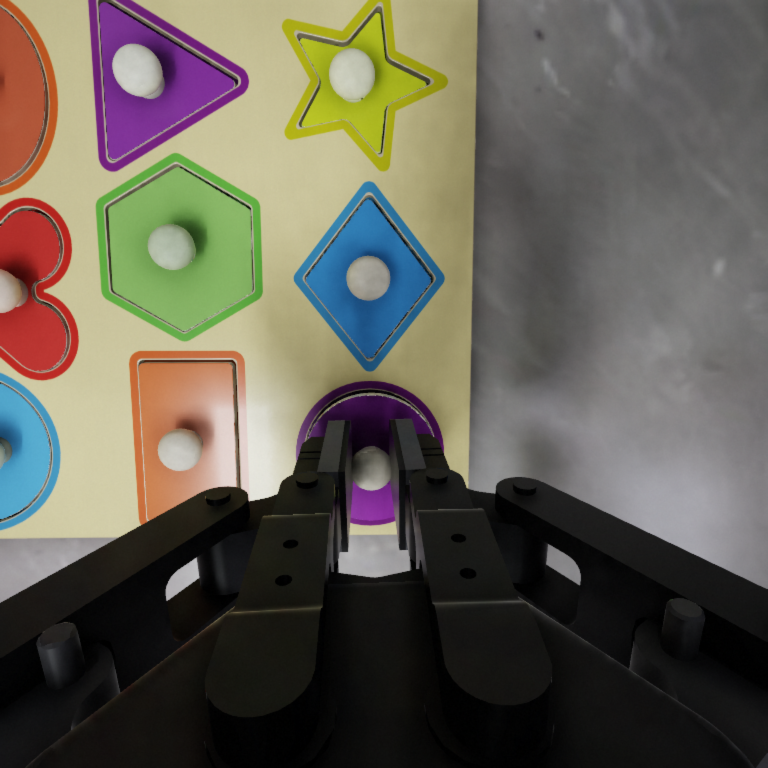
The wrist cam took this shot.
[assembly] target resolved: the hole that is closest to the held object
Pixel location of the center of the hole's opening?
(370, 454)

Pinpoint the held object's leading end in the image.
(371, 456)

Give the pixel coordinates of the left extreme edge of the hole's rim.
(304, 454)

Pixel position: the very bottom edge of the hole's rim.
(370, 517)

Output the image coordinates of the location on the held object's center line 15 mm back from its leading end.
(371, 473)

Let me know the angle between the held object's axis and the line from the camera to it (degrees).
20°

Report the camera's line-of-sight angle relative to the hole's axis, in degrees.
15°

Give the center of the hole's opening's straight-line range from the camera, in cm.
17.3 cm

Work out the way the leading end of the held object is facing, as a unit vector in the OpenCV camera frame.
[-0.02, -0.22, 0.98]

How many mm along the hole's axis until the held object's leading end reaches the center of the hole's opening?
Can't tell exactly from nearly end-on: roughly 1 to 19 mm. A side view would settle it.

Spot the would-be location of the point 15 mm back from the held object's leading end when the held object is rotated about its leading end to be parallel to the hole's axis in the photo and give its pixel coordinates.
(371, 469)

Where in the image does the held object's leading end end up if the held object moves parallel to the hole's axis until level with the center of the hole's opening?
(371, 453)

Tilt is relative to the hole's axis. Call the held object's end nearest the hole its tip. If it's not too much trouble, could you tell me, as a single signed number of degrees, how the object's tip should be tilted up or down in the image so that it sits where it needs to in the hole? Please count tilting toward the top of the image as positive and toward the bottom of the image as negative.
-5°

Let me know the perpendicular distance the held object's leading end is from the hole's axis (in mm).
0.5 mm
